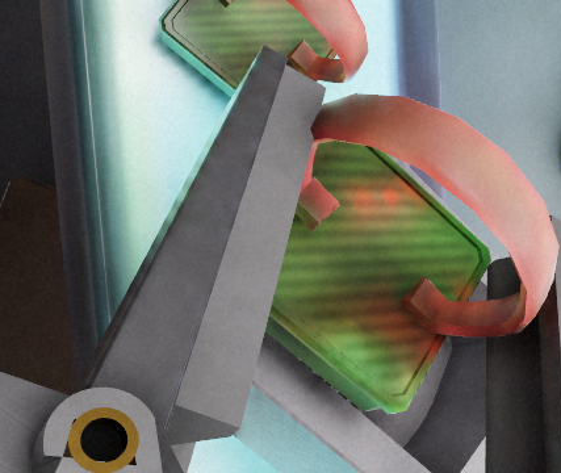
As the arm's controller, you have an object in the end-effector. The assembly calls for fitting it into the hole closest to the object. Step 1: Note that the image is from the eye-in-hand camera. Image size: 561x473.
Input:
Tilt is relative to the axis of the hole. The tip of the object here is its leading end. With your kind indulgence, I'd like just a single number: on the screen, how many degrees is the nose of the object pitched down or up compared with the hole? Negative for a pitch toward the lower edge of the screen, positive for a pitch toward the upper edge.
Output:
-5°
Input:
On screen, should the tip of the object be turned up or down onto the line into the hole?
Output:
up
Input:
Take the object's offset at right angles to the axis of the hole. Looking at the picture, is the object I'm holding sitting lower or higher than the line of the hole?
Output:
higher
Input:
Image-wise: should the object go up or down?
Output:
Down
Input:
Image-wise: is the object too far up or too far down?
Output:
Too far up
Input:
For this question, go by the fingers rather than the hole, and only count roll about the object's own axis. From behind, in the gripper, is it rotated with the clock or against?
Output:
with
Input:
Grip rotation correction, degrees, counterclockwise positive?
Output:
+17°
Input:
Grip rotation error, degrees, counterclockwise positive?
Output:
-17°
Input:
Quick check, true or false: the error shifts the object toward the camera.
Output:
True
